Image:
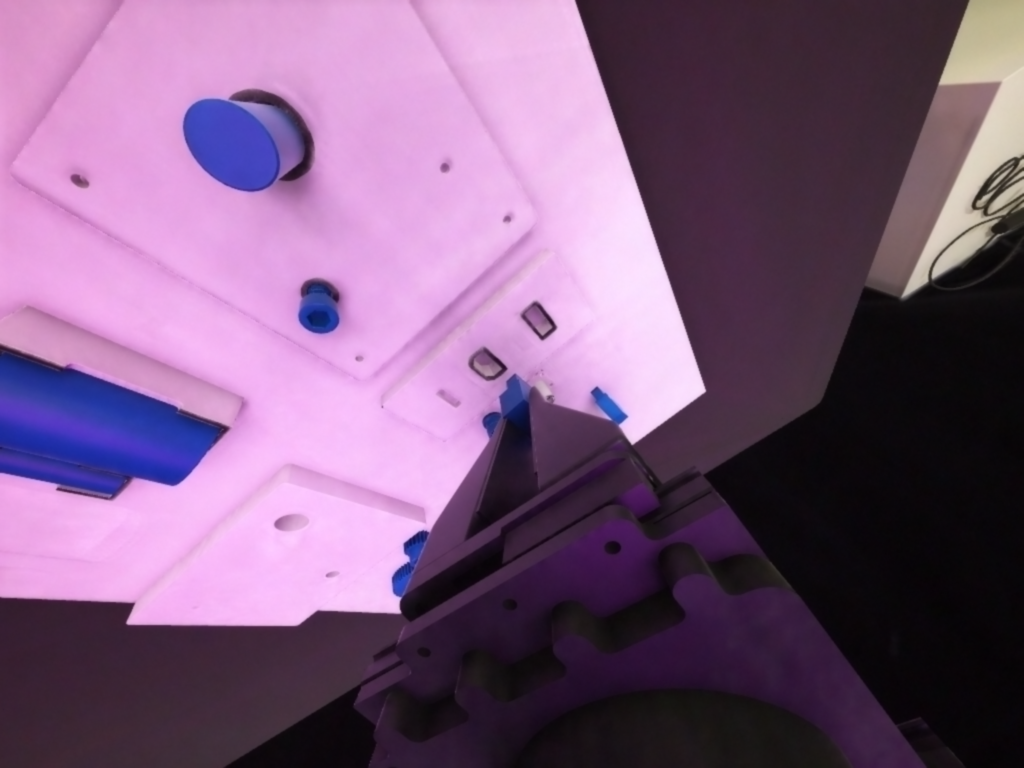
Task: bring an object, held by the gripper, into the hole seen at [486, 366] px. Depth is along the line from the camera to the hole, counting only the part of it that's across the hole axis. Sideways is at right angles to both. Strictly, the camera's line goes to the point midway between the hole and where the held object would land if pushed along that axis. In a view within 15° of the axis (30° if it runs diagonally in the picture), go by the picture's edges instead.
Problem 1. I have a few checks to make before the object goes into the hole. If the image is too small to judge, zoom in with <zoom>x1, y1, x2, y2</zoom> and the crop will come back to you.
<zoom>410, 300, 560, 450</zoom>
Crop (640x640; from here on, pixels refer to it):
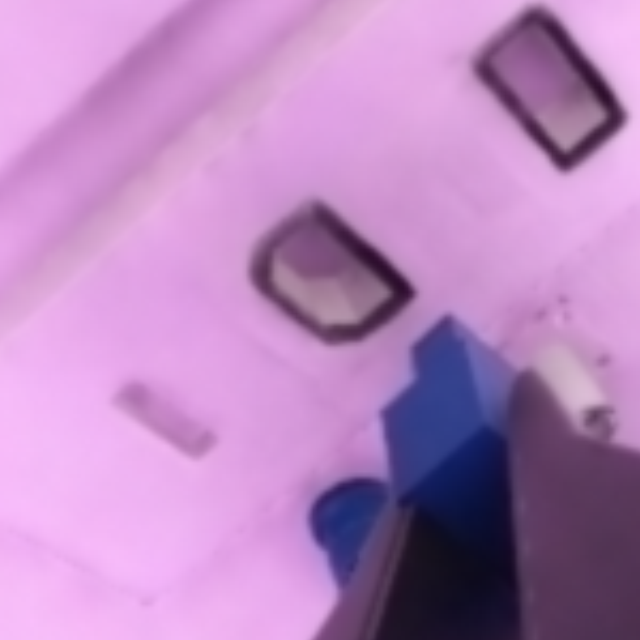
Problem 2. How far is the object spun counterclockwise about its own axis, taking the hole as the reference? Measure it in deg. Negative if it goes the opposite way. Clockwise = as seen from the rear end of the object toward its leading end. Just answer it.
6
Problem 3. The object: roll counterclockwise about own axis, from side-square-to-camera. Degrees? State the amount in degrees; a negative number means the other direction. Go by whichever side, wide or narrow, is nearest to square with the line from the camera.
30
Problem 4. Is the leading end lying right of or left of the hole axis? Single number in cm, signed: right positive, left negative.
1.00
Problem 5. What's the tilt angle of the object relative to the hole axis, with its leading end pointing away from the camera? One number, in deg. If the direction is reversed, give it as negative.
12
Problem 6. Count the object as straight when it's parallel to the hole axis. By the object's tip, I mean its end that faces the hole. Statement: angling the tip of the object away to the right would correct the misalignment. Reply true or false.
false
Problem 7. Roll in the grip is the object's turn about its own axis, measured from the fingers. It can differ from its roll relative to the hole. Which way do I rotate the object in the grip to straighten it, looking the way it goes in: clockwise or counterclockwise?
clockwise
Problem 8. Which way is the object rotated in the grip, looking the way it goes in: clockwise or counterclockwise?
counterclockwise
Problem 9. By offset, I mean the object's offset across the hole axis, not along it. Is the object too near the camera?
Yes
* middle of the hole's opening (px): (327, 282)
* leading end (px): (474, 378)
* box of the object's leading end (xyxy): [410, 317, 548, 430]
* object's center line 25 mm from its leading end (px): (512, 513)
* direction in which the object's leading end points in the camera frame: [-0.12, -0.51, 0.85]
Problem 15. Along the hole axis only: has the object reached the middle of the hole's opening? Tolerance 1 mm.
no
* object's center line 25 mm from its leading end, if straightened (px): (564, 532)
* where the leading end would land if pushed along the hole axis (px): (390, 235)
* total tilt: 15 deg
